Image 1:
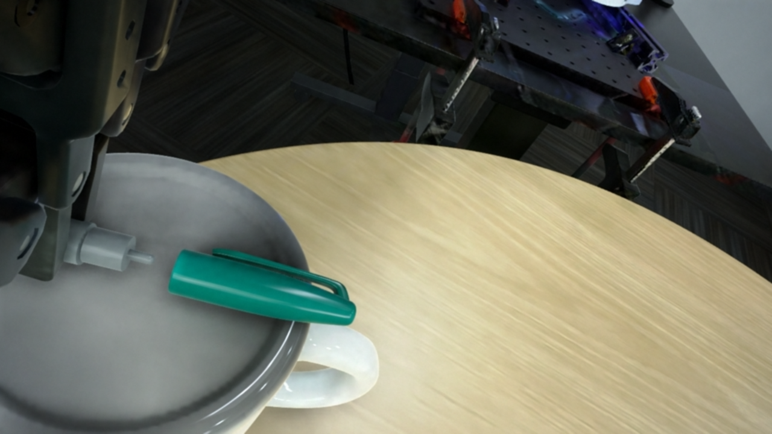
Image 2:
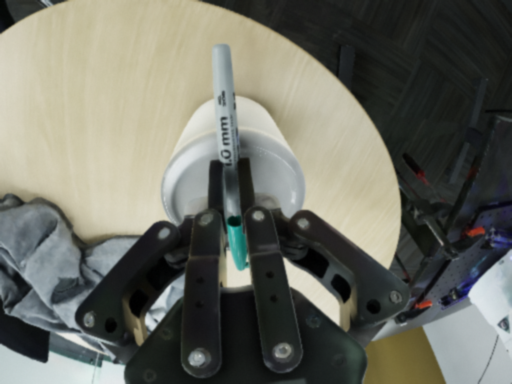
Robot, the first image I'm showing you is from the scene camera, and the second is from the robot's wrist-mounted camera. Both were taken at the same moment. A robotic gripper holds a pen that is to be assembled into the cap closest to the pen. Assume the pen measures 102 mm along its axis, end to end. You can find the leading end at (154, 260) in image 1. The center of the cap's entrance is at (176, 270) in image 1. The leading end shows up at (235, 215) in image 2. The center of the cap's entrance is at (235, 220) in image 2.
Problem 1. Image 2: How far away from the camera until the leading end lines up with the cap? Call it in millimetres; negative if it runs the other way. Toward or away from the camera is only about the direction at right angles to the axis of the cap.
2
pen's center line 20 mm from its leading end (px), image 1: (73, 240)
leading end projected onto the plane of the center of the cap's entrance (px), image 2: (236, 222)
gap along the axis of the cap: 6 mm
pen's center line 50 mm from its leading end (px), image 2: (228, 144)
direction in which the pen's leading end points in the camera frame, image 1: [0.93, 0.28, 0.23]
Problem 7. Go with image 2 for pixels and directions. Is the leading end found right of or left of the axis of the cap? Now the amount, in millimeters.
0 mm
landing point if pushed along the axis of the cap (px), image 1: (176, 265)
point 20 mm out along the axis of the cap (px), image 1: (97, 250)
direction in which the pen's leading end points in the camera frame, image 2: [0.03, 0.81, 0.58]
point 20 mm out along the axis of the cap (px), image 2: (232, 196)
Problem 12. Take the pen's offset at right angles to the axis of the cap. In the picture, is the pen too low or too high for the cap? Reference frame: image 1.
It's too high in the picture.
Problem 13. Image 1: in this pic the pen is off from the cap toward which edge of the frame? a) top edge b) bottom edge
a
